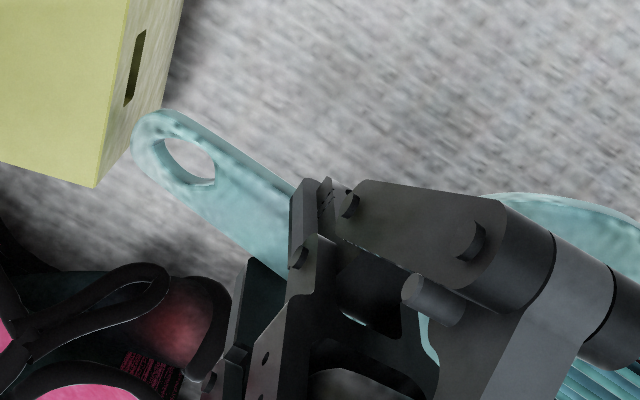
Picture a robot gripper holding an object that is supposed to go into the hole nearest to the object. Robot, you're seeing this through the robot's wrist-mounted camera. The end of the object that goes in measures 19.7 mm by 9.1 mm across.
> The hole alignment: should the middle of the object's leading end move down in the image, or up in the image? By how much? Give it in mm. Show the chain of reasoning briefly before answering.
Leading end at [139, 124], hole at [134, 68]
Gap along the axis ≈ 4.8 mm
Pushed straight in, it lands at [122, 118]
Its miss has a component of 51.9 px down in the image
Scale that way ≈ 3.67 px/mm
Offset = 51.9 / 3.67 = 14.1 mm
Answer: Up, 14.1 mm
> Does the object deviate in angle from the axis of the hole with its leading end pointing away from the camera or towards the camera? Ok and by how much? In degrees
Away, 7°
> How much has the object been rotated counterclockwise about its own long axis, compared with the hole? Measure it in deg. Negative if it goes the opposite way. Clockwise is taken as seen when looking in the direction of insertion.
-2
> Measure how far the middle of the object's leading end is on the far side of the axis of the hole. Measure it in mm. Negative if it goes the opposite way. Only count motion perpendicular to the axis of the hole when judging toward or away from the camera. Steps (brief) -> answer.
Leading end at [139, 124], hole at [134, 68]
Gap along the axis ≈ 4.8 mm
Pushed straight in, it lands at [122, 118]
Its miss has a component of 2.1 px away from the camera
Scale that way ≈ 0.82 px/mm
Offset = 2.1 / 0.82 = 2.6 mm
Answer: +2.6
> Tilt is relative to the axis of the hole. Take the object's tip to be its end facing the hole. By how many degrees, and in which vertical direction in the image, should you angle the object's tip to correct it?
18° down
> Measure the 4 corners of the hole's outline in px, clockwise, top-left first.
[136, 36], [147, 28], [133, 97], [122, 108]
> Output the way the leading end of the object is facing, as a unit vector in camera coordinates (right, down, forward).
[-0.81, -0.58, 0.02]
